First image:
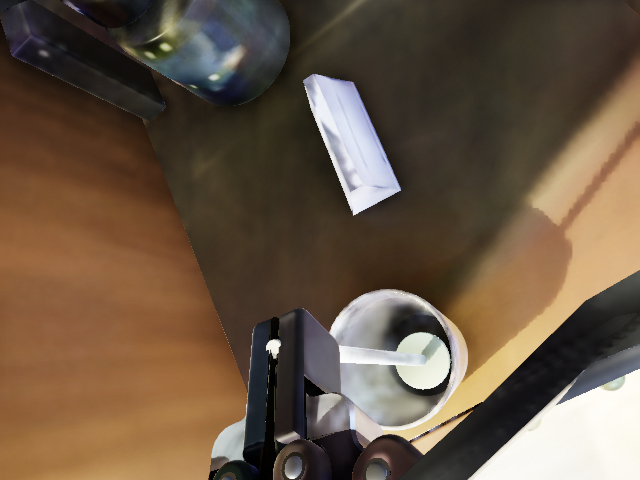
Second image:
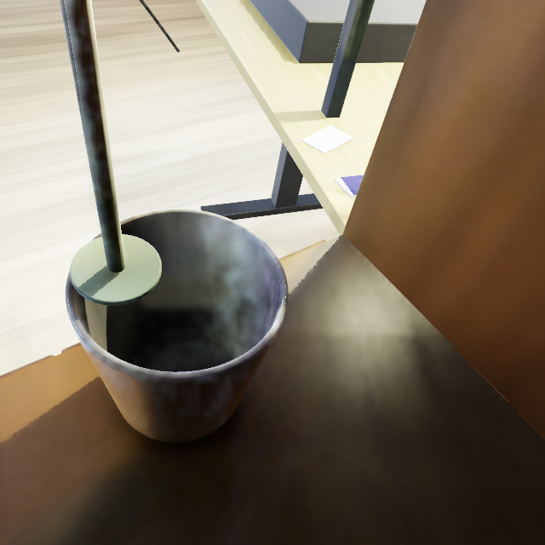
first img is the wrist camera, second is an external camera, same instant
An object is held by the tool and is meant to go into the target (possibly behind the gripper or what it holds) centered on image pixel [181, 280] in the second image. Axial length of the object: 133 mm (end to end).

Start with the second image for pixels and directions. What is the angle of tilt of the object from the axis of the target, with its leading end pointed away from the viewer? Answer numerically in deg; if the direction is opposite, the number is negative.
3.2
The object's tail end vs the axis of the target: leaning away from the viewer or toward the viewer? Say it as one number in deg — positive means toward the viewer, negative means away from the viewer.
3.2
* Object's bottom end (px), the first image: (422, 360)
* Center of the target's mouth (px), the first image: (386, 358)
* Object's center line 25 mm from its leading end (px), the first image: (406, 359)
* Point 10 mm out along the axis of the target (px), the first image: (379, 358)
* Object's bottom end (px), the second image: (117, 270)
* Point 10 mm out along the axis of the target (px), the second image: (182, 258)
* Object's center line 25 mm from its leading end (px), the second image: (107, 210)
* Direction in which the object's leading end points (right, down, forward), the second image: [-0.16, 0.61, 0.77]
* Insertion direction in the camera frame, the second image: [-0.16, 0.66, 0.74]
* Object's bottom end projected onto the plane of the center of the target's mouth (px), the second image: (118, 277)
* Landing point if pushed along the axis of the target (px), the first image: (424, 360)
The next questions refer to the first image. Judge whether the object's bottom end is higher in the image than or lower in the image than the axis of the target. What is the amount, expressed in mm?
Lower, 3 mm
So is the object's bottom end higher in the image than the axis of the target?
No
